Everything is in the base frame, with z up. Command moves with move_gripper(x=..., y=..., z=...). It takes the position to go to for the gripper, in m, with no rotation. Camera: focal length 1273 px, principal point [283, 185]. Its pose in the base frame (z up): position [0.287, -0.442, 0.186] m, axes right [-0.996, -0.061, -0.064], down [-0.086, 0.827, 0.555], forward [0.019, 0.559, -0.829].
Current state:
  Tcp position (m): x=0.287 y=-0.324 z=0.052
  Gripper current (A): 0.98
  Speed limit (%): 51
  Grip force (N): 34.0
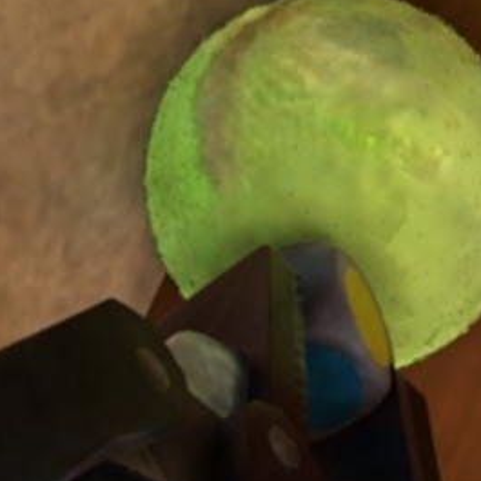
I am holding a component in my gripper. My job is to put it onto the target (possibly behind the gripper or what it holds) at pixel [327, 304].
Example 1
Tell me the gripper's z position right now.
0.052

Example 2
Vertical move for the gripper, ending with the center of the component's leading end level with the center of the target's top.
move_gripper(x=0.287, y=-0.324, z=0.051)
